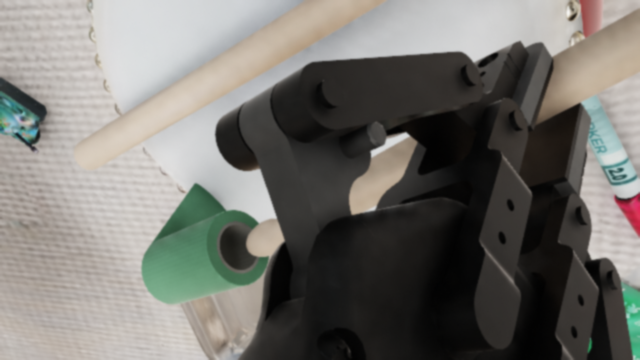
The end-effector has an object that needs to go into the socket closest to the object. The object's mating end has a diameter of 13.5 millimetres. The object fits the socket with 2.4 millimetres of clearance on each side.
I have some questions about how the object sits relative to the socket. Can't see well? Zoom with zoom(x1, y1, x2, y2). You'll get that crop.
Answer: zoom(190, 210, 290, 310)
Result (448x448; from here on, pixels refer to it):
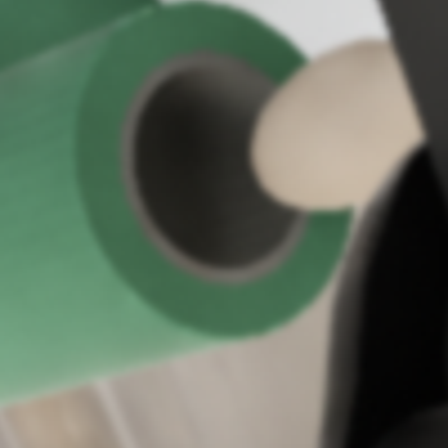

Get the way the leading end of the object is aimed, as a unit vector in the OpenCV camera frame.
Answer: [-0.75, 0.43, 0.50]

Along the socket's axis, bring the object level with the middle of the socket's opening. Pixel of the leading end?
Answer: [242, 179]

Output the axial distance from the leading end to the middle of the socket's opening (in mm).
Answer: 4

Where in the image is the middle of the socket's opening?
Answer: [219, 166]

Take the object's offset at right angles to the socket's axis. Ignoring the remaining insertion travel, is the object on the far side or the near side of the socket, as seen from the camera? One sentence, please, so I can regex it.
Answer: It is on the far side.

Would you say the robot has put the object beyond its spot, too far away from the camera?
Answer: Yes

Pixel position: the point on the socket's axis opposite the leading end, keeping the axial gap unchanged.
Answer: [248, 156]

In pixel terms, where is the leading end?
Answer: [271, 169]

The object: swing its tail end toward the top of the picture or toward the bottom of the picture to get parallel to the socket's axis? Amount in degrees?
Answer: 7° down

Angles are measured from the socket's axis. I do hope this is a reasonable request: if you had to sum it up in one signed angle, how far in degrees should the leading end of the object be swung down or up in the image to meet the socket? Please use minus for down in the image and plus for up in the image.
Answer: +7°

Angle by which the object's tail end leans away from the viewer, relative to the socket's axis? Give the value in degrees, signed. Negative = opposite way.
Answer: 13

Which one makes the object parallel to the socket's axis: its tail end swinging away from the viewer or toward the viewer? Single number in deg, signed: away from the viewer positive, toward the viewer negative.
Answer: -13

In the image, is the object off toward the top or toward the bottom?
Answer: Bottom
